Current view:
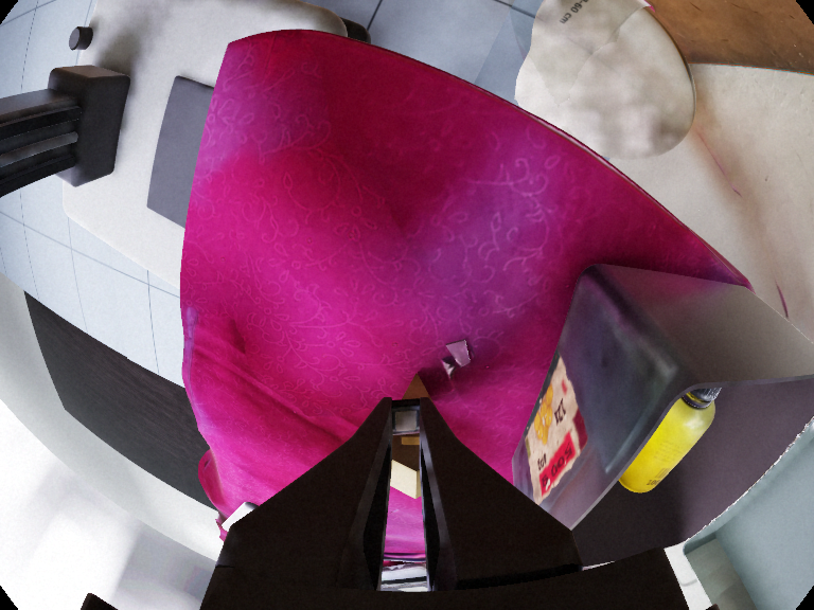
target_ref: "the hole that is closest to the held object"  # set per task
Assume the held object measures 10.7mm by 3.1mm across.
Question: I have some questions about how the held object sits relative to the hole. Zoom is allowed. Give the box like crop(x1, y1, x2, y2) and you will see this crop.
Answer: crop(370, 360, 480, 470)
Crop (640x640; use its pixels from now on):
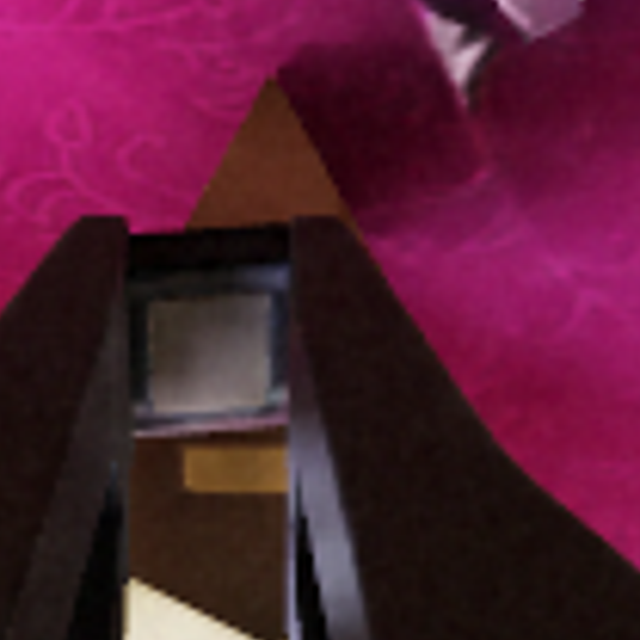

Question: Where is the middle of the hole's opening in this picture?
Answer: (270, 469)

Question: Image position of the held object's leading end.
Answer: (208, 416)

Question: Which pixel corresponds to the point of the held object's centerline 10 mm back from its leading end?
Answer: (206, 312)

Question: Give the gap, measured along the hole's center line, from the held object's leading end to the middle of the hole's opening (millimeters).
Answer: 8.9

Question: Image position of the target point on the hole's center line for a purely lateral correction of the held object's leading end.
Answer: (271, 389)

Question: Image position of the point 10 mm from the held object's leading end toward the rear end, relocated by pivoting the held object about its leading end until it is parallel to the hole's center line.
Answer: (206, 314)

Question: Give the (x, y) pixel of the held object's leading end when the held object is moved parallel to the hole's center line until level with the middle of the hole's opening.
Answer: (209, 496)

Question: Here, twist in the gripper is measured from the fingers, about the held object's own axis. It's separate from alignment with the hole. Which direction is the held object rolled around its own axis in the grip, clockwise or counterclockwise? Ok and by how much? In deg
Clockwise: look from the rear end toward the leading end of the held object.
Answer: 7° counterclockwise

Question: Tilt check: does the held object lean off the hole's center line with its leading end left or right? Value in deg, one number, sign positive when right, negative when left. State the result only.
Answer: 0

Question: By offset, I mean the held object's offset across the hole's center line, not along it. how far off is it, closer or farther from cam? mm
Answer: closer, 2.2 mm

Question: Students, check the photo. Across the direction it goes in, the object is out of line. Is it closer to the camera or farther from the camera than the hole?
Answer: Closer
